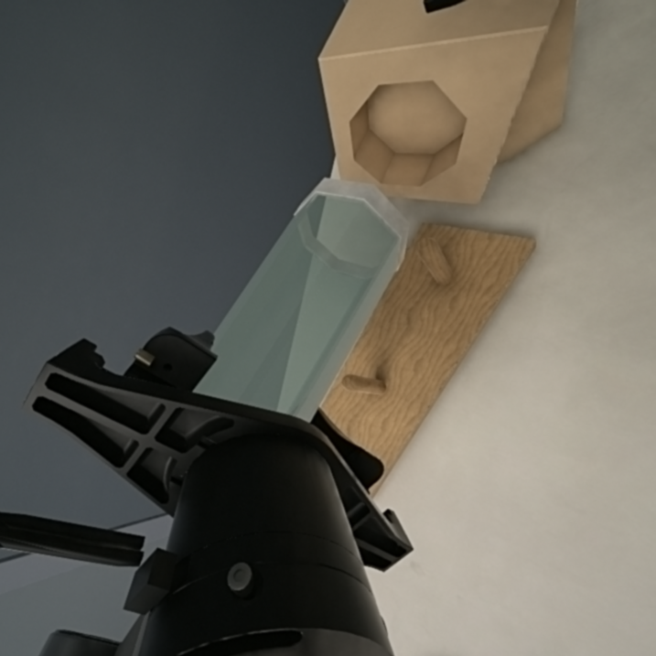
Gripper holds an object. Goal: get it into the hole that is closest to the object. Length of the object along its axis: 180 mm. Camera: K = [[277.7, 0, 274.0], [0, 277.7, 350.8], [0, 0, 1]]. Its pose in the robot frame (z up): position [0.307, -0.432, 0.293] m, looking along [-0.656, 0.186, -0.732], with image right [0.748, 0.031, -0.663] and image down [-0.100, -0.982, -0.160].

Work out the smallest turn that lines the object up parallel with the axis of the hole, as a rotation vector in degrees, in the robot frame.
[7, -2, 2]

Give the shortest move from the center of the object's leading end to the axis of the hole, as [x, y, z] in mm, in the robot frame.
[3.9, -2.3, -3.5]

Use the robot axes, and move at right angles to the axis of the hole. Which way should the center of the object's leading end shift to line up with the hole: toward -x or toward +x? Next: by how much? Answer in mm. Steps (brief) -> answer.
Move to the right ≈ 5.8 mm, along [0.69, -0.40, -0.60]
Move away from the viewer ≈ 0.1 mm, along [-0.64, 0.06, -0.77]
x: 5.8 × 0.69 + 0.1 × -0.64 = 3.9 mm
Answer: 3.9 mm +x

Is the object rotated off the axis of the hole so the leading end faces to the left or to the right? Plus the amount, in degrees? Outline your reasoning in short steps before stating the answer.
Leading end at (352, 230)
50 mm back along its center line: (318, 284)
If it were straight, that would be at (324, 290)
The difference has a component of 7.5 px to the left
At about 1.43 px/mm, that's 7.5 / 1.43 = 5.2 mm
Its back end leans asin(5.2 / 50) = 6° that way, so its leading end points to the right
Answer: 6 degrees right

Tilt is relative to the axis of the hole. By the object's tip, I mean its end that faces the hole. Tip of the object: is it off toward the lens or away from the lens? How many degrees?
Away from the lens, 5°

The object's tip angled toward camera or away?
away
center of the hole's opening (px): (401, 142)
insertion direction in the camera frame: [0.43, -0.90, 0.11]
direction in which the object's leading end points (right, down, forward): [0.52, -0.83, 0.18]
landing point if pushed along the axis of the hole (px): (394, 139)
